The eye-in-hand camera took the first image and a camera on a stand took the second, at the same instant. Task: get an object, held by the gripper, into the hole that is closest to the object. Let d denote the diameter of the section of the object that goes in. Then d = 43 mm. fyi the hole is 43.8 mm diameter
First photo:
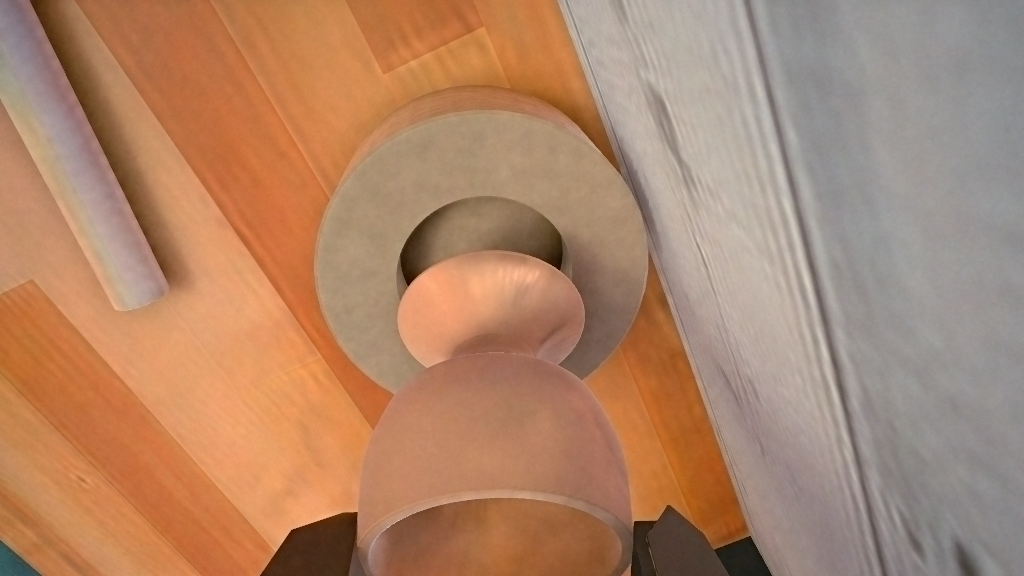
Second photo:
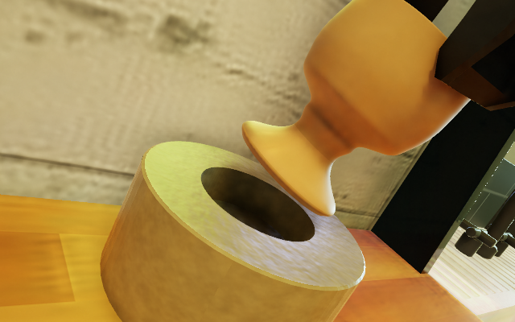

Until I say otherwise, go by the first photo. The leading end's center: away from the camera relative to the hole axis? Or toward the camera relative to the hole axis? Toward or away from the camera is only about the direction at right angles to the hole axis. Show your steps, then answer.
The first photo: leading end at (491, 316), hole at (485, 280)
The second photo: leading end at (284, 171), hole at (259, 200)
Let g be the gap along the axis, d the offset away from the first photo's camera, and s the offset to the right in the first photo
s ≈ 0.3 mm
In the first photo it looks 8.6 mm out along the axis: 0.43 g + 0.9 d = 8.6
In the second photo it looks 12.9 mm out along the axis: 0.93 g + 0.18 d + 0.32 s = 12.9
Solving: g = 13.1 mm, d = 3.3 mm
So: Away
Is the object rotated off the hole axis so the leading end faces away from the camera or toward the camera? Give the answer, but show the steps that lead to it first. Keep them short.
Leading end at (491, 316)
50 mm back along its center line: (495, 519)
If it were straight, that would be at (511, 463)
The difference has a component of 62.6 px away from the camera
At about 4.45 px/mm, that's 62.6 / 4.45 = 14.1 mm
Its rear end leans asin(14.1 / 50) = 16° that way, so its leading end points toward the camera
So: Toward
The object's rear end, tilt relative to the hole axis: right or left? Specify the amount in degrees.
5° left
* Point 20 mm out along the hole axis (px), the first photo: (490, 319)
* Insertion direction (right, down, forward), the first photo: [-0.09, -0.44, 0.89]
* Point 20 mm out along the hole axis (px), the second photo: (286, 151)
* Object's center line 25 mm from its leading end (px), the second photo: (338, 119)
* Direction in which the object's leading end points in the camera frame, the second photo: [-0.69, 0.69, 0.22]
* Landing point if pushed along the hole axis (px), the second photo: (266, 202)
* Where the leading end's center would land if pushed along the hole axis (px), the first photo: (488, 291)
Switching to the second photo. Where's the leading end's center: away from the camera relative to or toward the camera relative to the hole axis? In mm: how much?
1.9 mm away
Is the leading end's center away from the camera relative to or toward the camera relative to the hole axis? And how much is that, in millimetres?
1.9 mm away
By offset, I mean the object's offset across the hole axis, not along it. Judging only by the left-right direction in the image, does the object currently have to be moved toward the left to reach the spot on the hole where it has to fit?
Yes
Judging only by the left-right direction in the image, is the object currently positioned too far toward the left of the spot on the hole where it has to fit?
No
